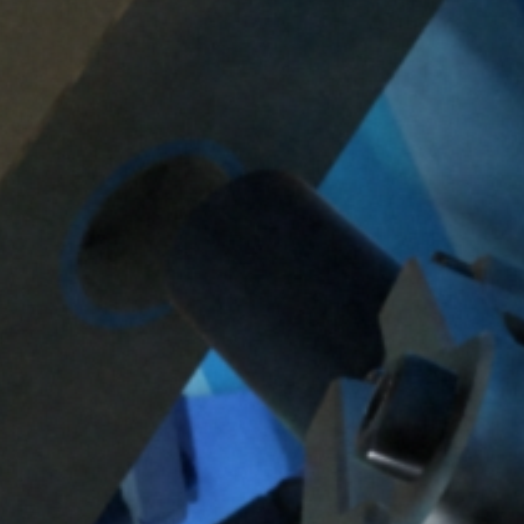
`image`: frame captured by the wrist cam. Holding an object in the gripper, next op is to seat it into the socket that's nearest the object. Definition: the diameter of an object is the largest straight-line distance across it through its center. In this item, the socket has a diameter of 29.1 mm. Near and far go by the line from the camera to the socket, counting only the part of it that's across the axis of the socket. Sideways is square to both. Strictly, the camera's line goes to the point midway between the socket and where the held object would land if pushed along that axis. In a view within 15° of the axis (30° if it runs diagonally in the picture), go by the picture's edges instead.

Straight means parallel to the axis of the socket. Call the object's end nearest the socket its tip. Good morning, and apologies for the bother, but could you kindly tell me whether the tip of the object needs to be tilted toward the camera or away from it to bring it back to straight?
Toward
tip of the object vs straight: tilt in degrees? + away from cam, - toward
+3°
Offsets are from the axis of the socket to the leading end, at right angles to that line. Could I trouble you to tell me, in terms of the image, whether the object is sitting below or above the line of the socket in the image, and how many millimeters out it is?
Above, 7.0 mm
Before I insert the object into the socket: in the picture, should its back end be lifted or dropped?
Lifted
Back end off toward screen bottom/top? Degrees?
Toward screen bottom, 2°
